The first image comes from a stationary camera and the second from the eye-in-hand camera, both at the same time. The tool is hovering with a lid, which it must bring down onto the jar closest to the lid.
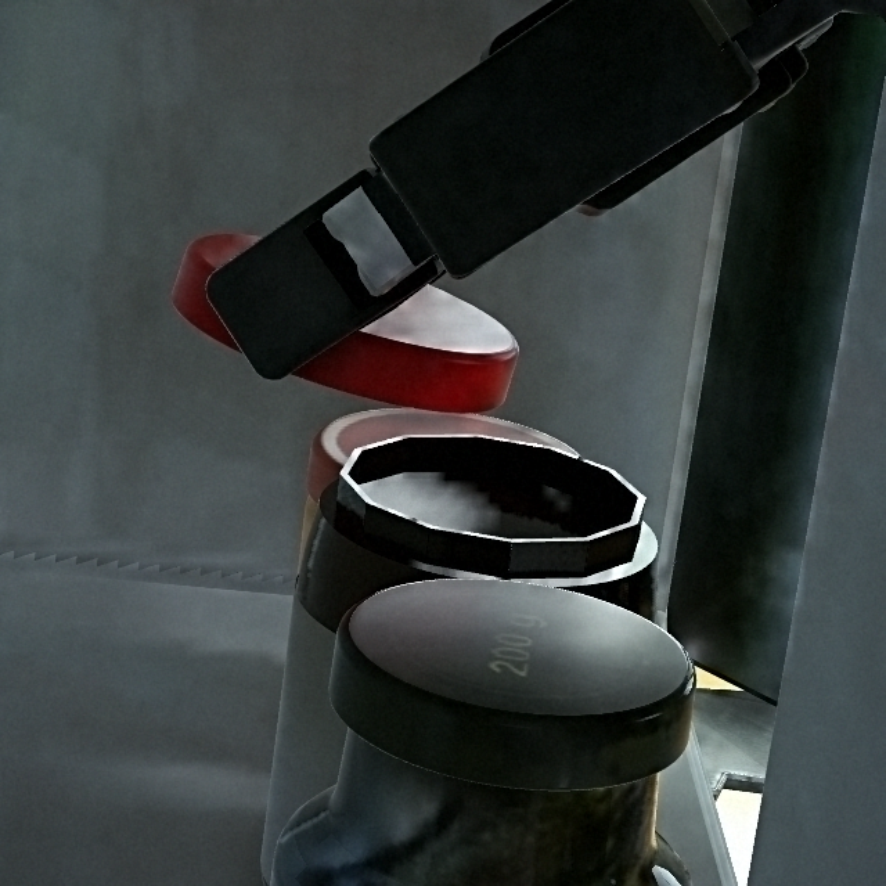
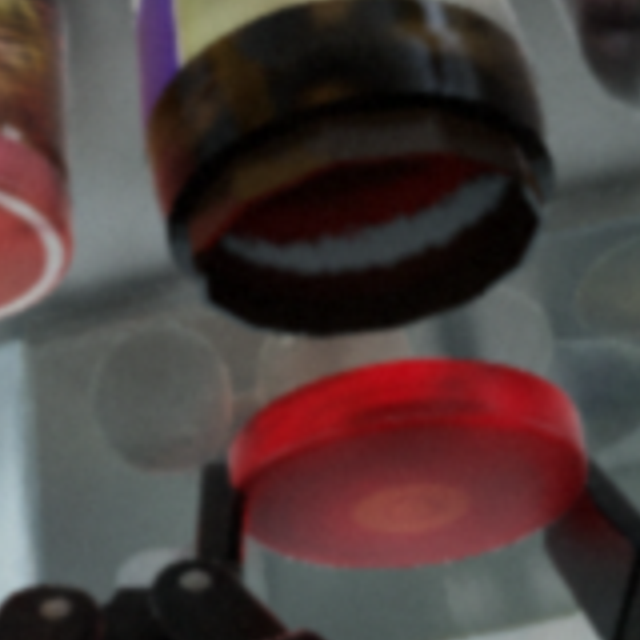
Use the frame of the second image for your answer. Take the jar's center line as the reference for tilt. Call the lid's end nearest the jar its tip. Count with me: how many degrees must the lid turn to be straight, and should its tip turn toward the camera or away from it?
11 degrees, toward the camera.
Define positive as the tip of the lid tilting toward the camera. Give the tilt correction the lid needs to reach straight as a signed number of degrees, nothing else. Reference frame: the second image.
11
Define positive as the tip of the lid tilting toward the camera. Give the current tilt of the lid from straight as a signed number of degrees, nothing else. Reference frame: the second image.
-11
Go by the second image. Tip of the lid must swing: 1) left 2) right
1
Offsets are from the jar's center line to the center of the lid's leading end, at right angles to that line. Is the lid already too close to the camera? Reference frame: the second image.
No
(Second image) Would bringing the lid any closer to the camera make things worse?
No
